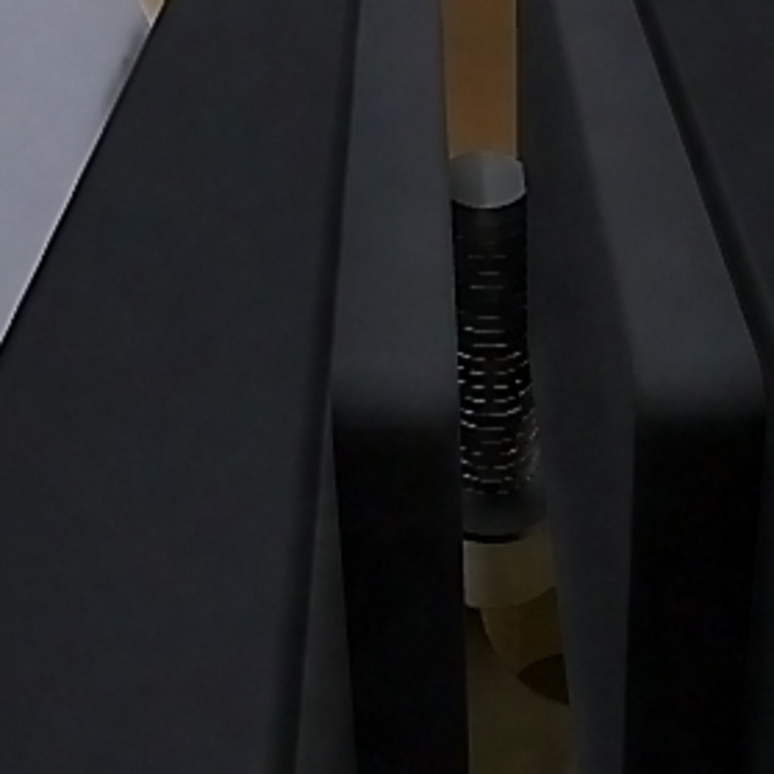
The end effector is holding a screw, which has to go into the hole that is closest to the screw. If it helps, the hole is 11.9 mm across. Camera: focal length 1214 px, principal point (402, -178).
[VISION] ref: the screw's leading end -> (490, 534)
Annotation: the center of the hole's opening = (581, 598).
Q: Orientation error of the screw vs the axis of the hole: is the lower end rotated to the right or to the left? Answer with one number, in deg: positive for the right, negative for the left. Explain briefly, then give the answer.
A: Lower end at (490, 534)
20 mm back along its center line: (486, 269)
If it were straight, that would be at (480, 289)
The difference has a component of 4.5 px to the right
At about 18.73 px/mm, that's 4.5 / 18.73 = 0.2 mm
Its top leans asin(0.2 / 20) = 1° that way, so its lower end points to the left
=> -1
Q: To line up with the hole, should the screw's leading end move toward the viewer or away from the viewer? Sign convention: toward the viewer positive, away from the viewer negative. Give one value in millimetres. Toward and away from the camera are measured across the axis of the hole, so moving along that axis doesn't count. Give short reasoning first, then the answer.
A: Lower end at (490, 534), hole at (581, 598)
Gap along the axis ≈ 2.4 mm
Pushed straight in, it lands at (491, 560)
Its miss has a component of 33.2 px away from the viewer
Scale that way ≈ 16.55 px/mm
Offset = 33.2 / 16.55 = 2.0 mm
=> +2.0
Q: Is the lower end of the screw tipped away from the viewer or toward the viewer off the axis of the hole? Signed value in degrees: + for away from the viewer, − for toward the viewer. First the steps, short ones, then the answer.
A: If it were straight, the screw would be seen about 34° from end-on
It's seen about 38° from end-on
Its top leans 38 - 34 = 4° away from the viewer, so its lower end points toward the viewer
=> -4
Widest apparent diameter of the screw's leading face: 169 px
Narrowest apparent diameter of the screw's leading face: 152 px
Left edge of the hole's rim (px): (479, 593)
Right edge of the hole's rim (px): (685, 603)
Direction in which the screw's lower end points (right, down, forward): [0.04, 0.93, 0.36]
